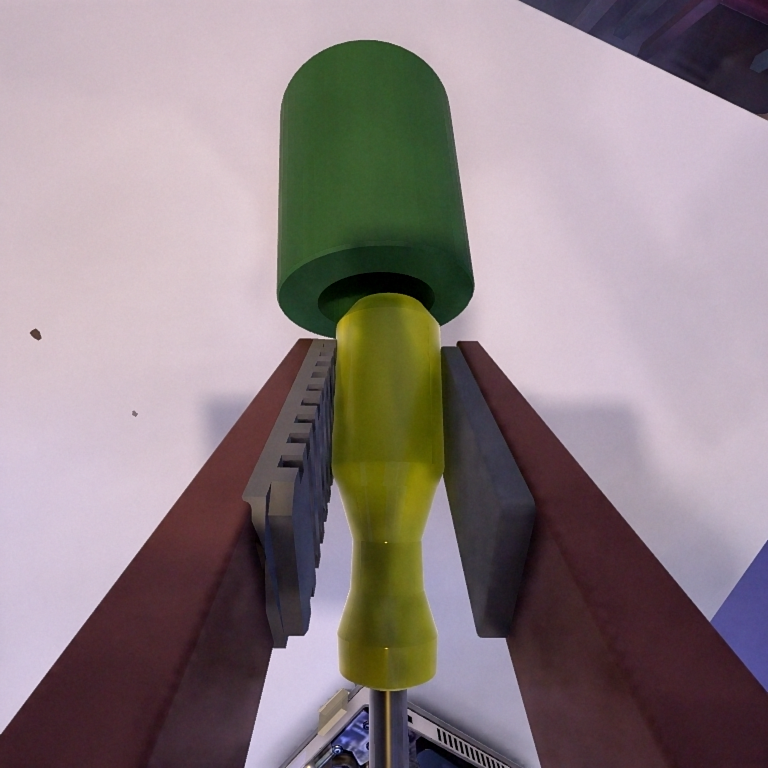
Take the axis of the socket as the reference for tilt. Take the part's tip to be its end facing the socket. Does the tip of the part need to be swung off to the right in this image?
No.
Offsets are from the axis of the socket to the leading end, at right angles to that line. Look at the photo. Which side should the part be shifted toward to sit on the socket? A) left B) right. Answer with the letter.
A
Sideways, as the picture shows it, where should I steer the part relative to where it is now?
Further left
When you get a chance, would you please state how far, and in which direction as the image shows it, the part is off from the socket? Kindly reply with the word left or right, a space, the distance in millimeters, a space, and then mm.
right 2.0 mm
